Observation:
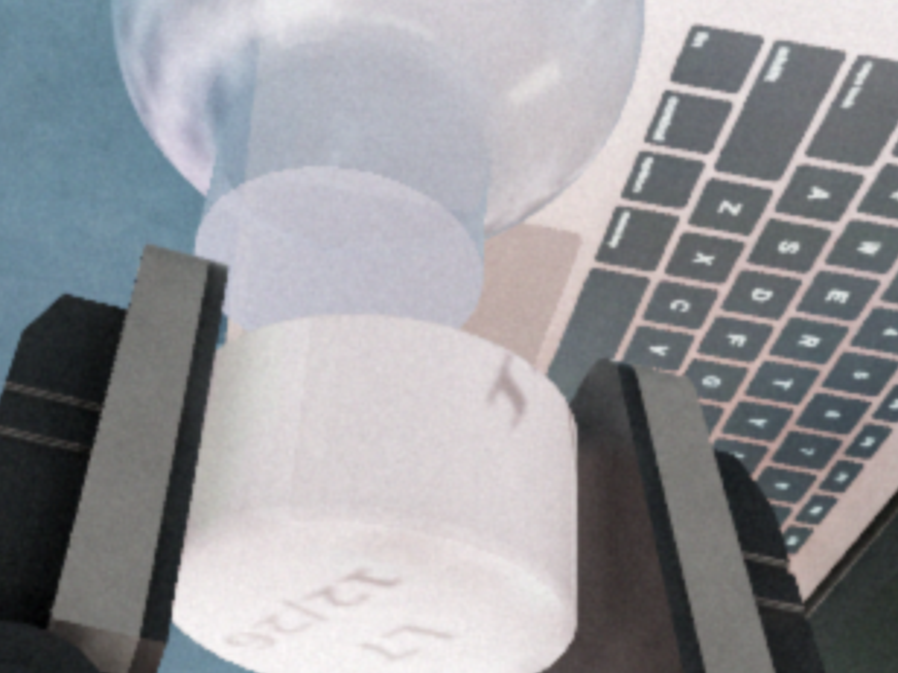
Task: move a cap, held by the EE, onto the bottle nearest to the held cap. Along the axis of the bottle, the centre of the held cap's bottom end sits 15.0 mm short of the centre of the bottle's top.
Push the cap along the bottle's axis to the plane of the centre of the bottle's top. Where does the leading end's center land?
[395, 291]
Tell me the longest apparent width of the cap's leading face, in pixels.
391
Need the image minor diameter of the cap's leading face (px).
203
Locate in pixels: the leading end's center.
[378, 426]
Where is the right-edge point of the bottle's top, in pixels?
[482, 292]
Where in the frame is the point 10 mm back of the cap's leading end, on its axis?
[367, 536]
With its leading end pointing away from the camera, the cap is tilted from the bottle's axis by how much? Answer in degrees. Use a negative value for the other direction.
-4
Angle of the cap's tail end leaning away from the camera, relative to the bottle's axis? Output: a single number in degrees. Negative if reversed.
4
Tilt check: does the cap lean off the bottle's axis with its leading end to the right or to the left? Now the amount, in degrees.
1° left
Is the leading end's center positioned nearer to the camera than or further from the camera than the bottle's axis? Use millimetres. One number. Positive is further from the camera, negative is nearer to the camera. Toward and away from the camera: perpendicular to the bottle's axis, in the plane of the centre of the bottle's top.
1.5
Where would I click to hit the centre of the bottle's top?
[336, 271]
